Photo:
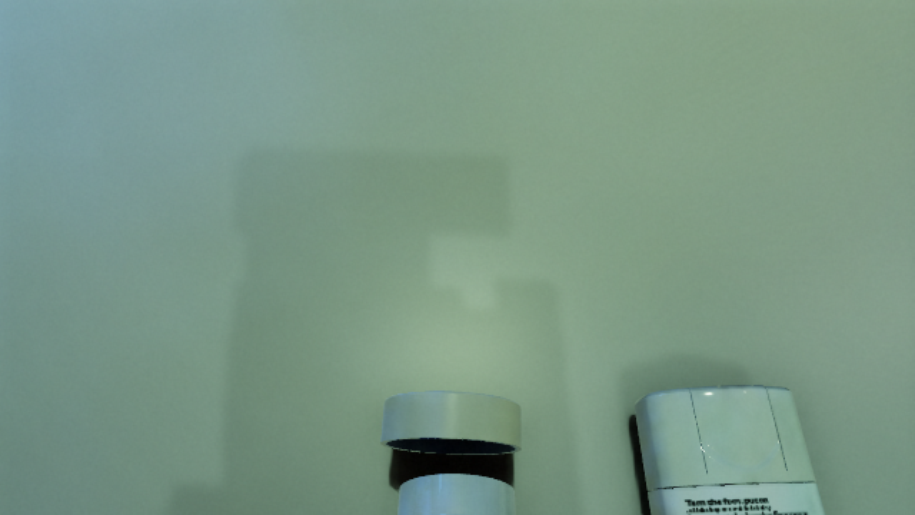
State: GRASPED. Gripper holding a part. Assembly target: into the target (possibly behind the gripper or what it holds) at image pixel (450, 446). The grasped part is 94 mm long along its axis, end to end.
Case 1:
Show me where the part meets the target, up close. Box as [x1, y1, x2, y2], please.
[340, 255, 600, 515]
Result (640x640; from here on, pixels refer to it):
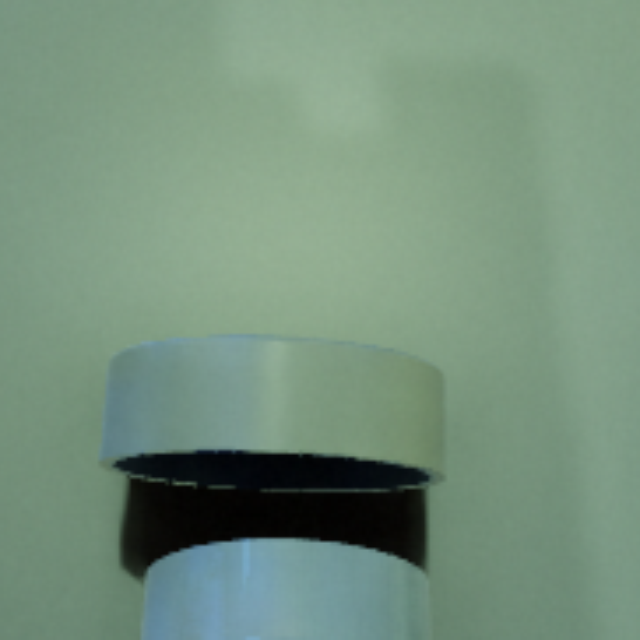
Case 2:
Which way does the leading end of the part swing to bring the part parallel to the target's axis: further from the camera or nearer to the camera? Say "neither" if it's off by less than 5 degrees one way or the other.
Nearer
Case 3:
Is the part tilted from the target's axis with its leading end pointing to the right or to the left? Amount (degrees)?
1 degree left
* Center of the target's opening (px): (272, 472)
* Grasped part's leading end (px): (287, 583)
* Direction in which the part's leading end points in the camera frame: [0.02, -0.79, 0.61]
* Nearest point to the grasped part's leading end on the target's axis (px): (267, 583)
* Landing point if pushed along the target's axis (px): (291, 471)
